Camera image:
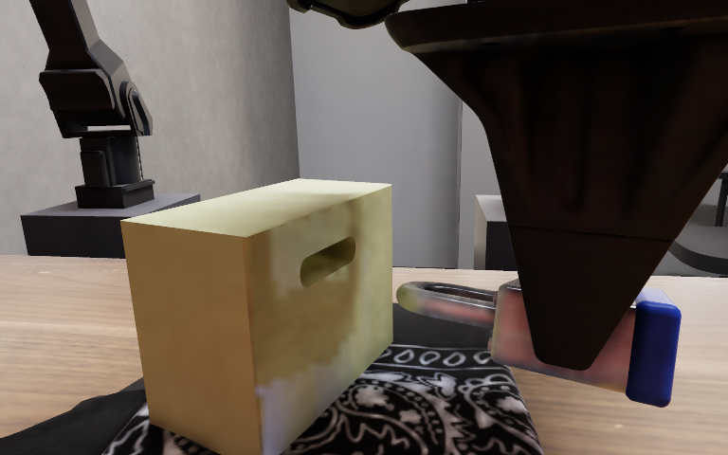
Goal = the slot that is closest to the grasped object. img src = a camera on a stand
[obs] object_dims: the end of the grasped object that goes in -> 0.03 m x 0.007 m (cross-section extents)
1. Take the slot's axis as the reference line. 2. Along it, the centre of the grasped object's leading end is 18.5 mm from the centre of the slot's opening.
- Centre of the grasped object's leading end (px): (400, 291)
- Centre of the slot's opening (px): (330, 260)
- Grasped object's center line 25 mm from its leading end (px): (480, 306)
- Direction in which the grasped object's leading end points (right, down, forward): [-0.88, -0.11, 0.47]
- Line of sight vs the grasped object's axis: 68°
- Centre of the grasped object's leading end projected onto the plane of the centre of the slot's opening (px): (347, 282)
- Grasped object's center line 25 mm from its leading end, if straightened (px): (480, 304)
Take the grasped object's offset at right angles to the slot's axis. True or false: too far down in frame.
True
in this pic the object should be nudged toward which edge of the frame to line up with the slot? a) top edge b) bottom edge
a
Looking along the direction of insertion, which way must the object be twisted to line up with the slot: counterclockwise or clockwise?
counterclockwise
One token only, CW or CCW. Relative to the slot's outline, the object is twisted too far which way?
CW
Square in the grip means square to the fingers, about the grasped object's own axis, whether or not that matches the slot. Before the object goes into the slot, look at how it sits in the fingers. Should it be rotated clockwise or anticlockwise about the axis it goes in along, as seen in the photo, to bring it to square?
It should be rotated anticlockwise.
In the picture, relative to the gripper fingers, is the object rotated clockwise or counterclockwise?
It's rotated clockwise.
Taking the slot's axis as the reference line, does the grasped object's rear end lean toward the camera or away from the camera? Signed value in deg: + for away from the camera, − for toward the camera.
0
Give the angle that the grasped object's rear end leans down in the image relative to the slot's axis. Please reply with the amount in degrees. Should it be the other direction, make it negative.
1
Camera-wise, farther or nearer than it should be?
Farther
